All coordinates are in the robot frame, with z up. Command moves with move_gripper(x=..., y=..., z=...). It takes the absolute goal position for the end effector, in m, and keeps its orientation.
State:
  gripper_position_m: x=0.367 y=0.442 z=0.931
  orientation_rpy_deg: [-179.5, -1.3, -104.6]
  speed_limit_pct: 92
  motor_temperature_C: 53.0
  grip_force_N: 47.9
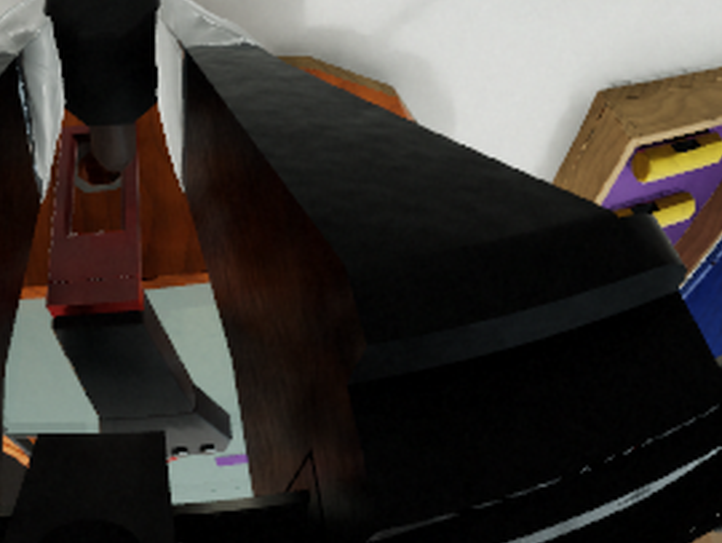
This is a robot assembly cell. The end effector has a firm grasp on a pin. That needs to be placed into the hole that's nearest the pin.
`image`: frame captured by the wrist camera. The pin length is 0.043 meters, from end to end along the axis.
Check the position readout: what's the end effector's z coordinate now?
0.931 m
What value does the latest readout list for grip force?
47.9 N
